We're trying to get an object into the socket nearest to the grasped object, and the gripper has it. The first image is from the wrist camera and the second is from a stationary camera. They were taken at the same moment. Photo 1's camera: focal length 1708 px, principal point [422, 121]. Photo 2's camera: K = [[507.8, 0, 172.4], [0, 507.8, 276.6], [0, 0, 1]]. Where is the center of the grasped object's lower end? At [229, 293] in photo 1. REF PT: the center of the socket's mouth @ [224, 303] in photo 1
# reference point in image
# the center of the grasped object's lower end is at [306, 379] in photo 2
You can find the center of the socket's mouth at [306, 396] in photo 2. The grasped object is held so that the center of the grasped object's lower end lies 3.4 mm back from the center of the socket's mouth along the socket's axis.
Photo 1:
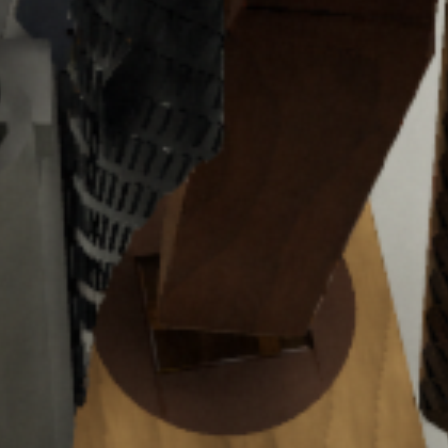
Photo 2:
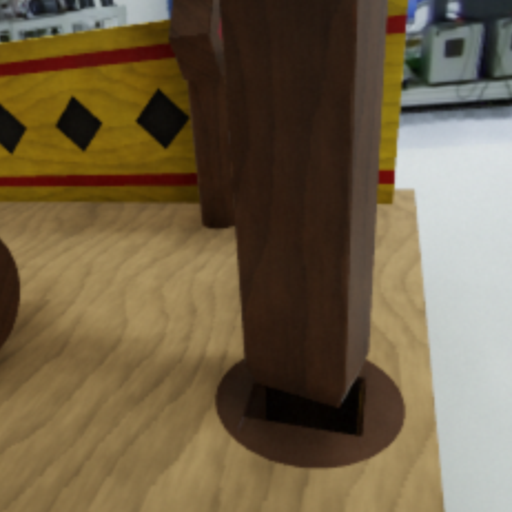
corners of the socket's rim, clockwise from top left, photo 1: [139, 259], [287, 240], [309, 347], [157, 369]
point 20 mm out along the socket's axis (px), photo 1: [251, 234]
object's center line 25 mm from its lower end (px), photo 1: [262, 192]
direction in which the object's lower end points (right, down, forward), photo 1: [-0.22, 0.45, 0.87]
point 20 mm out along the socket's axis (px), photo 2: [305, 282]
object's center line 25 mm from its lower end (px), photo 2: [305, 223]
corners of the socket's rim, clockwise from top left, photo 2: [263, 366], [363, 379], [357, 433], [246, 414]
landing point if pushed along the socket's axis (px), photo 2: [306, 396]
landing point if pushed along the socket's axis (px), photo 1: [225, 303]
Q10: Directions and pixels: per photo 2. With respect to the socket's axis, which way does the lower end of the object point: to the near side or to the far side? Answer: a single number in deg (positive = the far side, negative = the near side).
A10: -2
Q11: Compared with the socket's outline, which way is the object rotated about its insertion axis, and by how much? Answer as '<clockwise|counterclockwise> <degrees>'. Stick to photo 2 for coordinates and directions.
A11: clockwise 14
